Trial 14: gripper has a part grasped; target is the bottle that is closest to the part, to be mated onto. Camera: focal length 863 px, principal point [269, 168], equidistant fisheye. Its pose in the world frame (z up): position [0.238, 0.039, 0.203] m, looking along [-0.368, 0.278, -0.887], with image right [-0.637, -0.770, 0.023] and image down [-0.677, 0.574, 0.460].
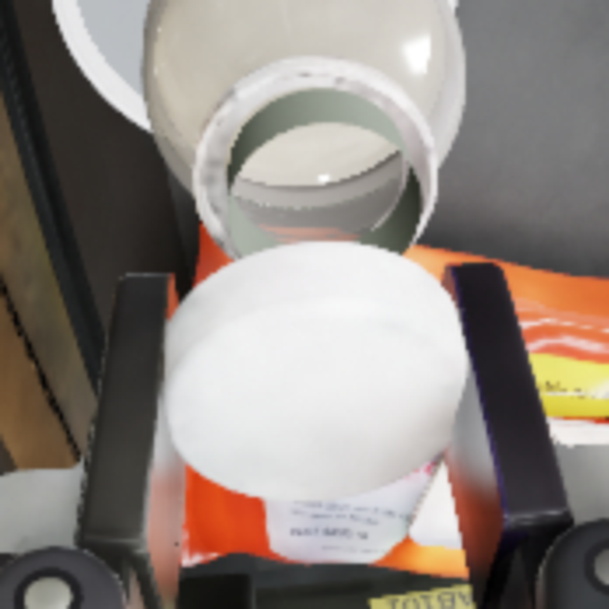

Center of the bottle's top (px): [315, 187]
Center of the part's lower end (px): [313, 356]
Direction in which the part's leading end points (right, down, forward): [-0.06, -0.58, 0.81]
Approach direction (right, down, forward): [-0.02, -0.46, 0.89]
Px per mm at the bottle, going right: 7.2
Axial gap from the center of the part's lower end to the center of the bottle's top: 28.8 mm
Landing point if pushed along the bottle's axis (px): [300, 226]
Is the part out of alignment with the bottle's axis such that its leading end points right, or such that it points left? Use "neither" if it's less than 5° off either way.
neither
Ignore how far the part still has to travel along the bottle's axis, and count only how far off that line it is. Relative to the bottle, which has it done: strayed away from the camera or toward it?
away
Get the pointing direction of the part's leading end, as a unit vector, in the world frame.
[0.14, -0.06, -0.99]
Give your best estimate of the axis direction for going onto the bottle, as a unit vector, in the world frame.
[0.00, 0.00, -1.00]
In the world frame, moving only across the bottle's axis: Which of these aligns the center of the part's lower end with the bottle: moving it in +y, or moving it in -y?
-y
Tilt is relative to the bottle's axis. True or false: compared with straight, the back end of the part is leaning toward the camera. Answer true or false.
false
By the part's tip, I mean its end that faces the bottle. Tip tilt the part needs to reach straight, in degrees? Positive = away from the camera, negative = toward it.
+8°
